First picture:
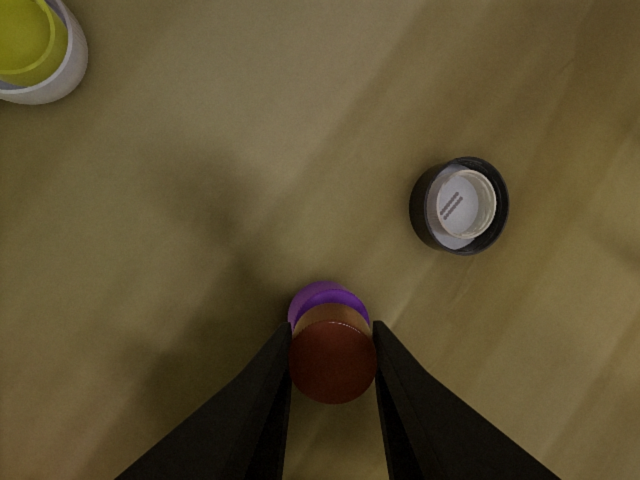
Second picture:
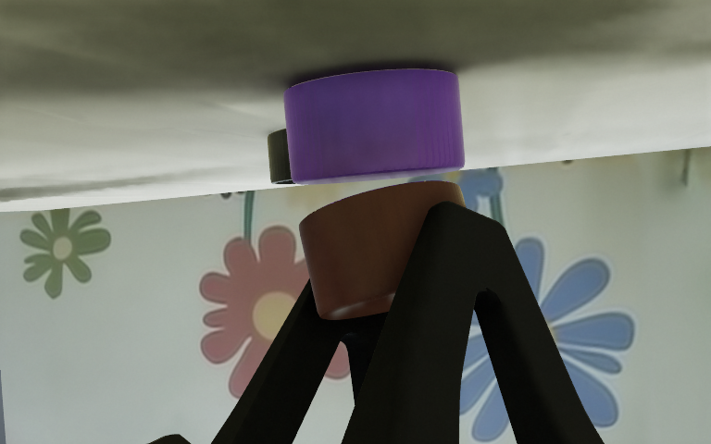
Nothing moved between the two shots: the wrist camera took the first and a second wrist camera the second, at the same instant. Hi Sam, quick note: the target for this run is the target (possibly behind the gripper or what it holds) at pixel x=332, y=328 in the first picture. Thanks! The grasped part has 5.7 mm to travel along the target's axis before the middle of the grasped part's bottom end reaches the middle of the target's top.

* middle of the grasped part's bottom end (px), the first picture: [332, 340]
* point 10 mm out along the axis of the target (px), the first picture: [340, 338]
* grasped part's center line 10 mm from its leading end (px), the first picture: [332, 353]
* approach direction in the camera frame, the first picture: [-0.23, -0.08, 0.97]
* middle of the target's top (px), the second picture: [378, 177]
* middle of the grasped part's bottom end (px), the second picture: [379, 208]
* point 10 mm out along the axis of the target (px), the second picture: [383, 232]
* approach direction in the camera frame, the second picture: [-0.09, -1.00, -0.02]
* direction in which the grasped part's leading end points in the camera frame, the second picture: [-0.23, -0.95, 0.21]
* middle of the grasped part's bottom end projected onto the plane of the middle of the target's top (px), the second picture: [376, 176]
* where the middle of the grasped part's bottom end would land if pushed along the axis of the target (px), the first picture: [328, 334]

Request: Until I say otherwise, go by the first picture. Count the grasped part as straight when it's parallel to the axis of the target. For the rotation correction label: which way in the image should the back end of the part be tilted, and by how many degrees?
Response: Right, 15.4°

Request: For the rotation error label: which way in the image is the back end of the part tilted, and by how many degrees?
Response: Left, 15.4°

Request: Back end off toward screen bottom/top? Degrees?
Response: Toward screen bottom, 2.9°

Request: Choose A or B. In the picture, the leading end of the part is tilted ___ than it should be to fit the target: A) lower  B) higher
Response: B

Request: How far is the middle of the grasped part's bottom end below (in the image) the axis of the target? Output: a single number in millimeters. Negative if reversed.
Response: 2

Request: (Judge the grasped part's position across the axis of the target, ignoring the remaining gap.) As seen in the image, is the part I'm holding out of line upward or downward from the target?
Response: downward

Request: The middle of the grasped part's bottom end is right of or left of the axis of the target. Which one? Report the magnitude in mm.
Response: 2 mm left

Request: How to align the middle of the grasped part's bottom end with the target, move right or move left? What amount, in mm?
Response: 2 mm right

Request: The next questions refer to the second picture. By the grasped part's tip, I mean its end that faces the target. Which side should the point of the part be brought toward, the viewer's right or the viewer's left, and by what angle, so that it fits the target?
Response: The viewer's right, 8.5°

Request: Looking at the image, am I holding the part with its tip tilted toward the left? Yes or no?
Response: Yes
